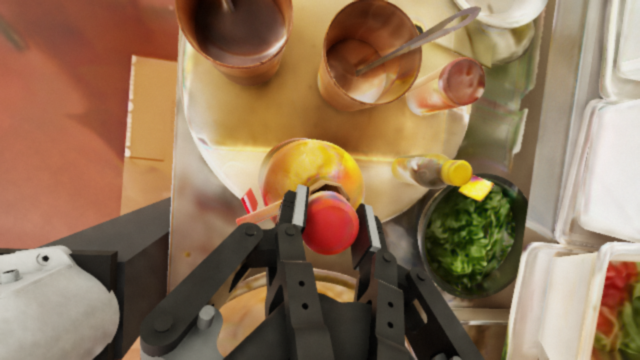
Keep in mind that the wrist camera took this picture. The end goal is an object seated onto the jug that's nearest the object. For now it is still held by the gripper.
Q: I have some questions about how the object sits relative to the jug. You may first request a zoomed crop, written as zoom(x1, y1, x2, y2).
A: zoom(250, 160, 360, 270)
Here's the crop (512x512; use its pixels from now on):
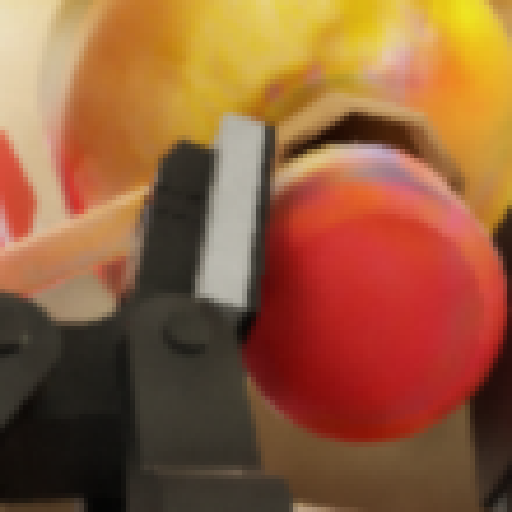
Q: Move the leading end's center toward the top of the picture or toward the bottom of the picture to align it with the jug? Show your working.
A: Leading end at (350, 263), jug at (368, 202)
Gap along the axis ≈ 4.8 mm
Pushed straight on, it lands at (344, 256)
Its miss has a component of 53.1 px toward the bottom of the picture
Scale that way ≈ 6.76 px/mm
Offset = 53.1 / 6.76 = 7.9 mm
So: up
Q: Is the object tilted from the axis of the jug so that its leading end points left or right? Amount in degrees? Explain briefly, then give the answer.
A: Leading end at (350, 263)
20 mm back along its center line: (373, 315)
If it were straight, that would be at (379, 296)
The difference has a component of 5.5 px left
At about 7.71 px/mm, that's 5.5 / 7.71 = 0.7 mm
Its back end leans asin(0.7 / 20) = 2° that way, so its leading end points right
So: right, 2°
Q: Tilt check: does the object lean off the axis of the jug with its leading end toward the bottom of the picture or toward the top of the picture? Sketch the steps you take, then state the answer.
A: Leading end at (350, 263)
20 mm back along its center line: (373, 315)
If it were straight, that would be at (379, 296)
The difference has a component of 18.4 px toward the bottom of the picture
At about 7.73 px/mm, that's 18.4 / 7.73 = 2.4 mm
Its back end leans asin(2.4 / 20) = 7° that way, so its leading end points toward the top of the picture
So: up
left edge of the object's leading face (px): (224, 266)
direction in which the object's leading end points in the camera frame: [-0.13, -0.20, 0.97]
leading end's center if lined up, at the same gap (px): (375, 208)
